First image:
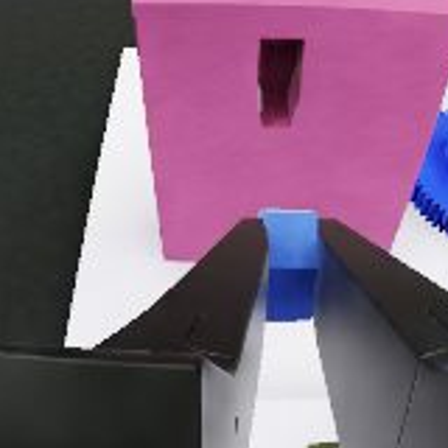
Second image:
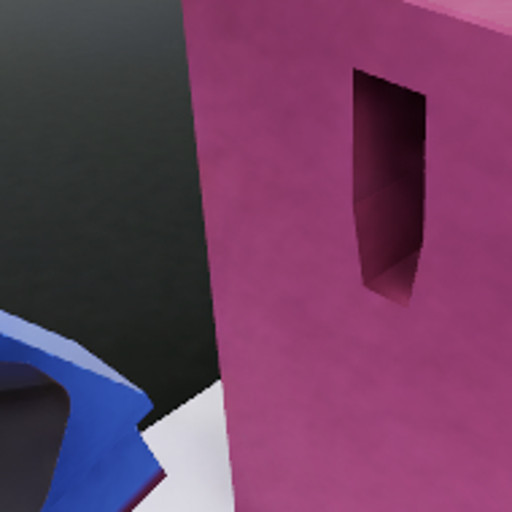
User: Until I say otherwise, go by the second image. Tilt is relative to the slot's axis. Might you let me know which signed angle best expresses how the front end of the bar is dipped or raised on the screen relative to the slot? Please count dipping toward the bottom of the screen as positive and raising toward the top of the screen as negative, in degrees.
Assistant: -12°
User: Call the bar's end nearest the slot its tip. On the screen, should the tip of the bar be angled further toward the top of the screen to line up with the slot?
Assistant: No
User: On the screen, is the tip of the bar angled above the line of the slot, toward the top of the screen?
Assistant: Yes
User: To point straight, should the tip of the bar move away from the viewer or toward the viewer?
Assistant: away
